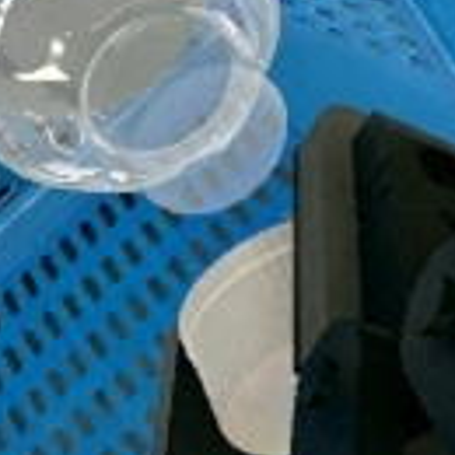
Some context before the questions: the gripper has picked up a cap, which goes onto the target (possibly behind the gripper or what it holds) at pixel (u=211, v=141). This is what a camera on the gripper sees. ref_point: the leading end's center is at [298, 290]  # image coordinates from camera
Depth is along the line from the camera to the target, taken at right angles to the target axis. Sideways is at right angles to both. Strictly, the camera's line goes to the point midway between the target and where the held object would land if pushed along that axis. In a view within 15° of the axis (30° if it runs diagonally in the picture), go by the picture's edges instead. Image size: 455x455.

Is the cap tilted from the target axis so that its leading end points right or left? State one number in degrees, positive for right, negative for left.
14
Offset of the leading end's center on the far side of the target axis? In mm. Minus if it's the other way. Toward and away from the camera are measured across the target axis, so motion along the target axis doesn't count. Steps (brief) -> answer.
Leading end at [298, 290], target at [211, 141]
Gap along the axis ≈ 38.6 mm
Pushed straight on, it lands at [179, 147]
Its miss has a component of 15.9 px closer to the camera
Scale that way ≈ 5.53 px/mm
Offset = 15.9 / 5.53 = 2.9 mm
Answer: -2.9
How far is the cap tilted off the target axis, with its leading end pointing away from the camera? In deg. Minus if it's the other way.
-13
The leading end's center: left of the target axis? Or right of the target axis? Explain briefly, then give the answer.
Leading end at [298, 290], target at [211, 141]
Gap along the axis ≈ 38.6 mm
Pushed straight on, it lands at [179, 147]
Its miss has a component of 28.1 px left
Scale that way ≈ 6.84 px/mm
Offset = 28.1 / 6.84 = 4.1 mm
Answer: Left
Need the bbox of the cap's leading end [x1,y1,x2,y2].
[178, 208, 413, 364]
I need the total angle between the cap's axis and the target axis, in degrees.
19°
